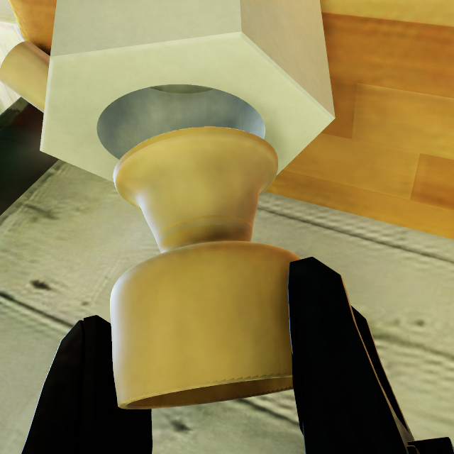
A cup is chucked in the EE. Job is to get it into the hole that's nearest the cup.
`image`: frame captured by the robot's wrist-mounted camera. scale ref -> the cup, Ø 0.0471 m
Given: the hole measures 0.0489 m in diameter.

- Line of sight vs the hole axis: 58 degrees
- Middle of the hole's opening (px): (182, 136)
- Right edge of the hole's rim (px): (264, 137)
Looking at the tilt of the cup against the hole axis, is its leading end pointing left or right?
Left
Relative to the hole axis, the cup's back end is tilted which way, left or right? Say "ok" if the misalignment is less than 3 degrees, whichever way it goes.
Right
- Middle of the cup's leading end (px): (196, 172)
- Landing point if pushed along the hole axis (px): (196, 114)
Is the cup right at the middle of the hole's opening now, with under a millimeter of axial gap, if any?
No
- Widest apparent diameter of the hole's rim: 168 px
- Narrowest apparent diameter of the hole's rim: 90 px
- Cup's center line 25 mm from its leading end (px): (208, 262)
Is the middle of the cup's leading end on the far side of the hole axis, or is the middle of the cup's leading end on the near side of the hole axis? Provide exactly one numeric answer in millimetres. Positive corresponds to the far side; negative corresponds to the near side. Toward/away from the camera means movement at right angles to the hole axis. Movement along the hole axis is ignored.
-11.5
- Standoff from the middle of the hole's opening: 18.0 mm
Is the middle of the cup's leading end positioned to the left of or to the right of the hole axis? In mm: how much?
4.0 mm right
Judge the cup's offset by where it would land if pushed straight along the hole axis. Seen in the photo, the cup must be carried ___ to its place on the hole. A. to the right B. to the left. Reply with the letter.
B
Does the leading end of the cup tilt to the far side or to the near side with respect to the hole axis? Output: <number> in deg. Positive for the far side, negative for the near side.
1
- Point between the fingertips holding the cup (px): (215, 311)
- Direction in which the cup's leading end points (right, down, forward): [-0.13, -0.91, 0.38]
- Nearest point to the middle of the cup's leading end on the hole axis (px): (182, 191)
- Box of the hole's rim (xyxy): [96, 84, 265, 175]
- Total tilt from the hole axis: 6 degrees
